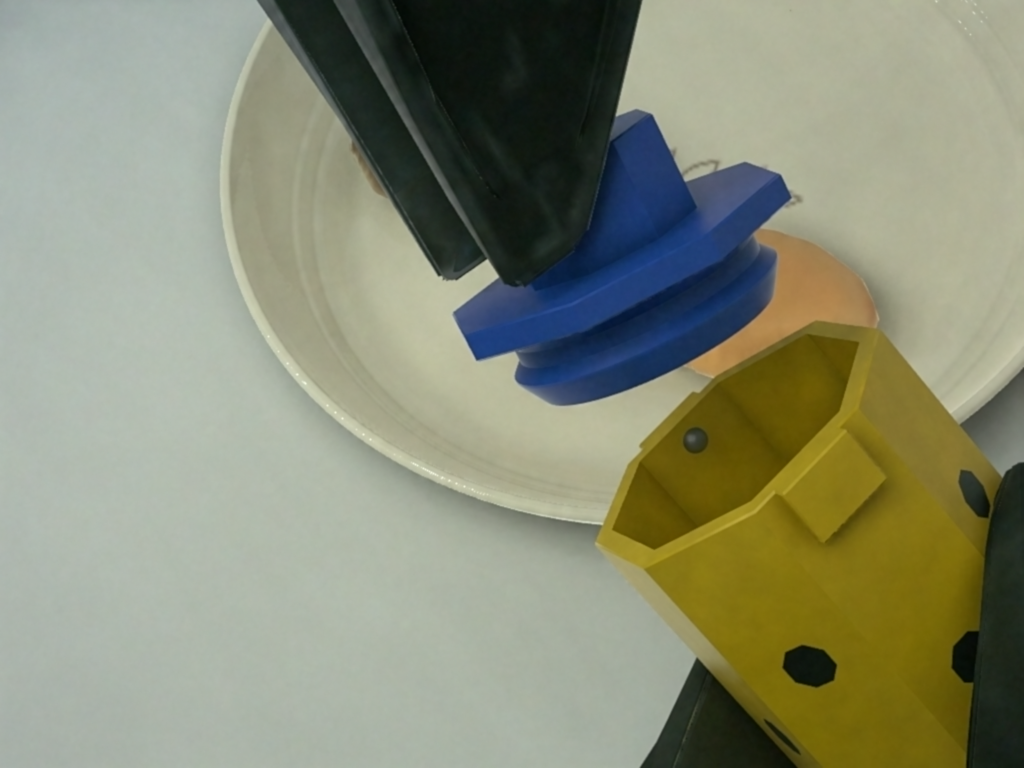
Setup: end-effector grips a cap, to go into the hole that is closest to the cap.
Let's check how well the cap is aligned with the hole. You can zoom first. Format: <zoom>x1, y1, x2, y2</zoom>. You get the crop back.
<zoom>480, 100, 970, 590</zoom>
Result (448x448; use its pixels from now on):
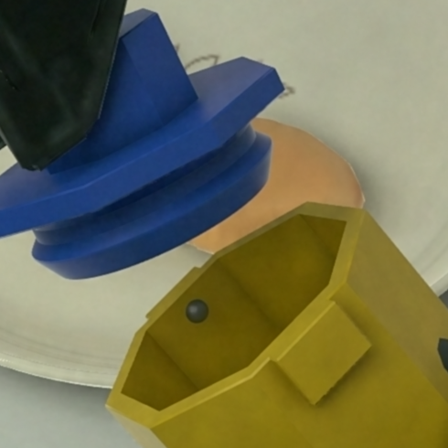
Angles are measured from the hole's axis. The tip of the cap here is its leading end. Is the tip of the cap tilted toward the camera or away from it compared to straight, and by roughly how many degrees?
Toward the camera, 3°
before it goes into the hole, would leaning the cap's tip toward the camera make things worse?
yes
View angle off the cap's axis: 76°
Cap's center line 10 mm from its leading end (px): (133, 162)
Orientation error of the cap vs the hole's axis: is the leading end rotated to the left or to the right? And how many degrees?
Left, 14°
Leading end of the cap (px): (163, 222)
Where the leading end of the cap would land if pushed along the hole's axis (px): (236, 306)
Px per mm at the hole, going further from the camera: 2.4
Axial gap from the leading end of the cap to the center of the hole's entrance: 18 mm
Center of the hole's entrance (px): (230, 309)
